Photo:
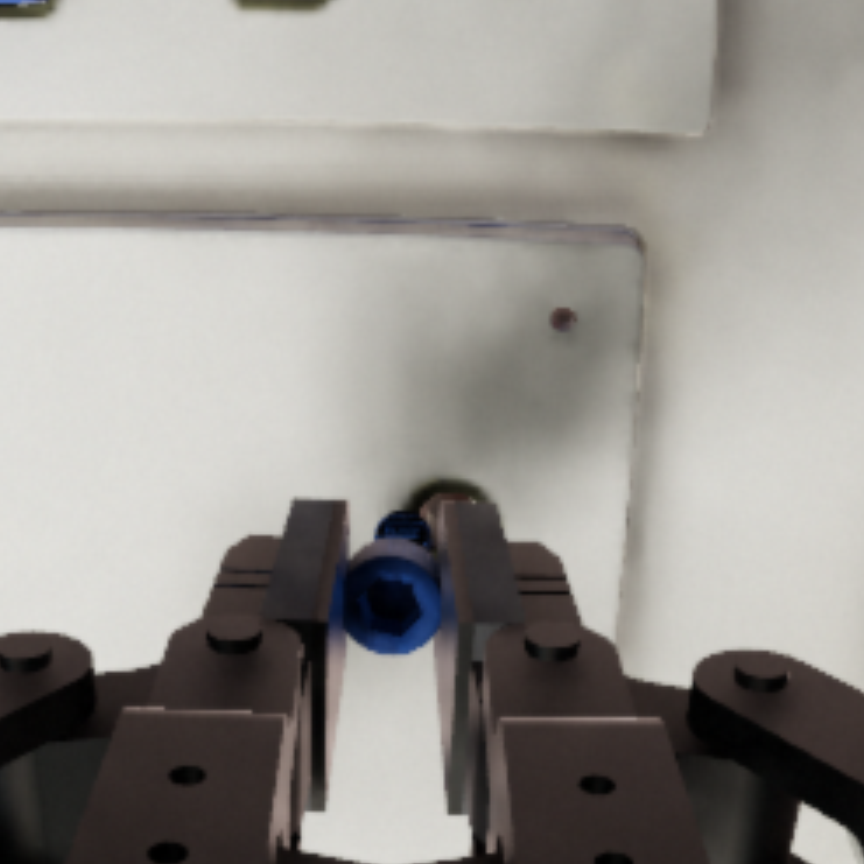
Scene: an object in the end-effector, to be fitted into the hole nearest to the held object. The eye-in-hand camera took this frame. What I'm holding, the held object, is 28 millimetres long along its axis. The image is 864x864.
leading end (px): (403, 536)
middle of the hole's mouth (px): (451, 523)
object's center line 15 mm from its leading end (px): (397, 571)
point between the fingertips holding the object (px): (392, 597)
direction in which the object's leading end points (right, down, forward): [0.11, -0.16, 0.98]
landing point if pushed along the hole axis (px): (404, 534)
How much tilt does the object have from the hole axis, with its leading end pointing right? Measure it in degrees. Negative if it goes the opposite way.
-1
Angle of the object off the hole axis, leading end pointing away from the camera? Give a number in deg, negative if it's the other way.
7
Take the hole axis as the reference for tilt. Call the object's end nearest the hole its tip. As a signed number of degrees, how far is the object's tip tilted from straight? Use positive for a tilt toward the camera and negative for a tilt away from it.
-7°
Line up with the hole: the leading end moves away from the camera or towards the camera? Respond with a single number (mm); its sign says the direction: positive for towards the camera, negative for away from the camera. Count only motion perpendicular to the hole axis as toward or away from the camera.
3
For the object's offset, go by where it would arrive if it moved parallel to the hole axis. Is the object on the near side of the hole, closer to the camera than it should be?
No
